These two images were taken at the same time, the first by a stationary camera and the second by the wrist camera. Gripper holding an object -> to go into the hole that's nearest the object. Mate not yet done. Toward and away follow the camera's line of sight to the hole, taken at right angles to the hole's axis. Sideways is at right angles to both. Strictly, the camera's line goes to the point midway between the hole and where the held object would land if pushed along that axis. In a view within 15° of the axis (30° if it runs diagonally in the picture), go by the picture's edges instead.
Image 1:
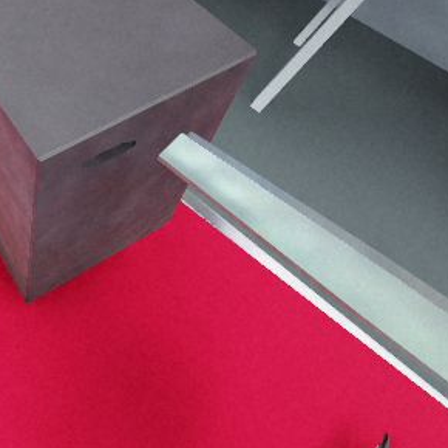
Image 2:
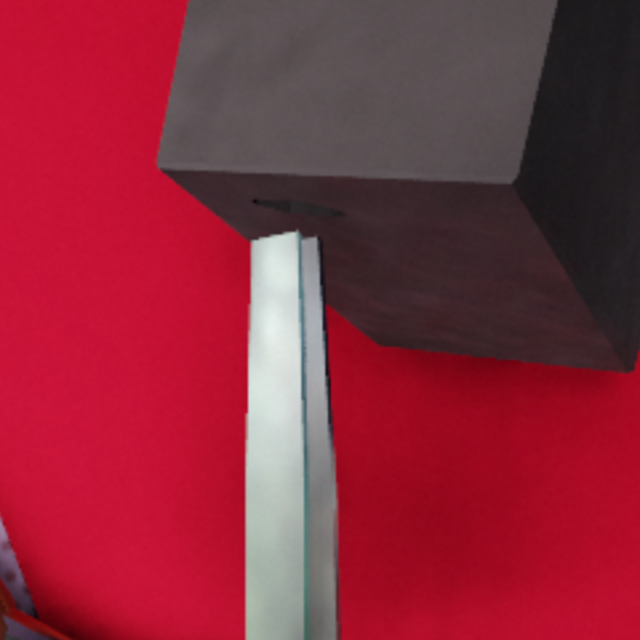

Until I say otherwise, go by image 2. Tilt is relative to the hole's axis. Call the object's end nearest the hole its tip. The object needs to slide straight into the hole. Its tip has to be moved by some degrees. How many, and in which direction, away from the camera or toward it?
8 degrees, toward the camera.

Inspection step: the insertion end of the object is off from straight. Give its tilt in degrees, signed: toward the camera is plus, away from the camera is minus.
-8°

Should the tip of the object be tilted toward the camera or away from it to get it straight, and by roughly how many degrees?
Toward the camera, 8°

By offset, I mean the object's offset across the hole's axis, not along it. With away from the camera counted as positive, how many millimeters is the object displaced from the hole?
-9 mm

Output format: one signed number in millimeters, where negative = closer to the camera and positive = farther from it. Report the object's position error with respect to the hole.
-9

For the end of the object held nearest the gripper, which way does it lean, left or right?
right

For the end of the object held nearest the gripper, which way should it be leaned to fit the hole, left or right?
left

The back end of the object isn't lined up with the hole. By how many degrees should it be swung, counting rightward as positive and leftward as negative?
-12°
